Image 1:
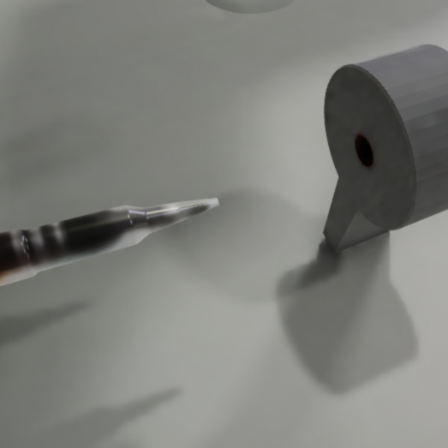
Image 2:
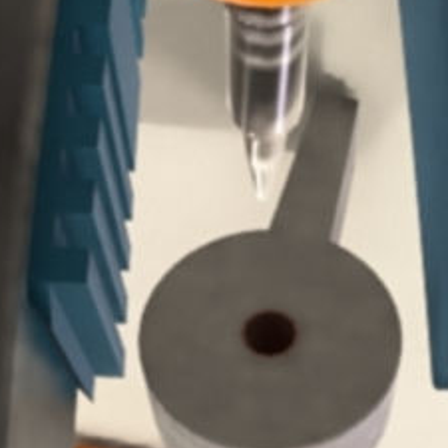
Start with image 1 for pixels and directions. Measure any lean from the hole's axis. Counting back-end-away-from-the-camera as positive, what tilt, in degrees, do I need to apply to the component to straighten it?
2 degrees
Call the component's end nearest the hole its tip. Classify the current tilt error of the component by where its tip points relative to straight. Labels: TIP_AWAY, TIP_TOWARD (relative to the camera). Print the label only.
TIP_AWAY
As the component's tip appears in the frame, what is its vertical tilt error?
Tip tilted down
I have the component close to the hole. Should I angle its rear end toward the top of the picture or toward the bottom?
Bottom
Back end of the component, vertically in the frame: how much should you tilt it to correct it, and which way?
4°, down
